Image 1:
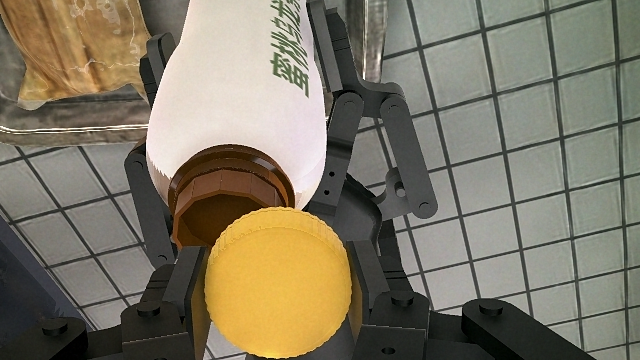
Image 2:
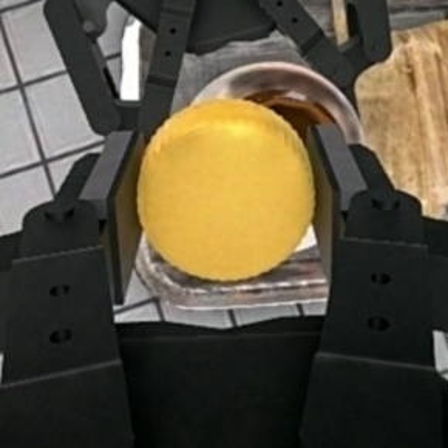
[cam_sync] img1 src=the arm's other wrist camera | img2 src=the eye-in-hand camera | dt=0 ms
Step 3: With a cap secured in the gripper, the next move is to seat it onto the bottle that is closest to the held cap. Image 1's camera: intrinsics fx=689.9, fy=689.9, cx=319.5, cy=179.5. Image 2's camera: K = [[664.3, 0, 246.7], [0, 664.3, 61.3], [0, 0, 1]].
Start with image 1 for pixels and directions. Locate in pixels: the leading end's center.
(278,274)

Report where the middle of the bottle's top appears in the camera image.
(228,234)

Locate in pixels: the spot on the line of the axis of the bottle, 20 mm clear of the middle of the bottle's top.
(223,282)

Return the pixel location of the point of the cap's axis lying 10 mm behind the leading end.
(278,289)

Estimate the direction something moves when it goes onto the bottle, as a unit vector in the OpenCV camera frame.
[-0.03, -0.61, 0.79]

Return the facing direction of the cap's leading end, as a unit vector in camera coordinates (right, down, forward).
[-0.05, -0.27, 0.96]

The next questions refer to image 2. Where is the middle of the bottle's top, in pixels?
(283,161)

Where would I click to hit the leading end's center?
(226,177)

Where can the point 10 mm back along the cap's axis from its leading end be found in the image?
(226,198)

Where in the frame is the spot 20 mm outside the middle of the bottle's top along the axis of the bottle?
(292,165)

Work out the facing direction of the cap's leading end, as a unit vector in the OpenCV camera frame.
[-0.03, -0.27, 0.96]

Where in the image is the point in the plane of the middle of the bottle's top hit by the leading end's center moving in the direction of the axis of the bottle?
(225,173)

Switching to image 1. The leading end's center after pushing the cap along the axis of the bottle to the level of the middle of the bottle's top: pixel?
(279,227)

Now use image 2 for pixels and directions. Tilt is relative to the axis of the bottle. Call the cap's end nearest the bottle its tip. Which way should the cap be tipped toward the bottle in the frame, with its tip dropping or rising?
dropping

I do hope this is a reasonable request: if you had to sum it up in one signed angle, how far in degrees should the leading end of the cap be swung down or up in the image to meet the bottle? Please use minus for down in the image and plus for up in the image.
-22.1°

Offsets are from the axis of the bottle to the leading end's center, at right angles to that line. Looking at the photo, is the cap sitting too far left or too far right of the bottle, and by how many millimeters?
Too far left, 15.5 mm

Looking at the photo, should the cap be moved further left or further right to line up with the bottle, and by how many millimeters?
Further right, 15.5 mm

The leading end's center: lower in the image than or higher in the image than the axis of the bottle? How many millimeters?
lower, 2.9 mm

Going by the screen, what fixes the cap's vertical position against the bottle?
Bring it higher

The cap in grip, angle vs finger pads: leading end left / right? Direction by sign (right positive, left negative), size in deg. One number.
-0.4

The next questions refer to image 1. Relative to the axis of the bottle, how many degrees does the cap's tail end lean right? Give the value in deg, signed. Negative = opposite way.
-1.2

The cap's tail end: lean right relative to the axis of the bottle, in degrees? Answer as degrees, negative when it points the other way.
-1.2

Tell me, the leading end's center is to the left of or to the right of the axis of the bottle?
right

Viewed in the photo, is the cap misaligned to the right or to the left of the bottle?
Right
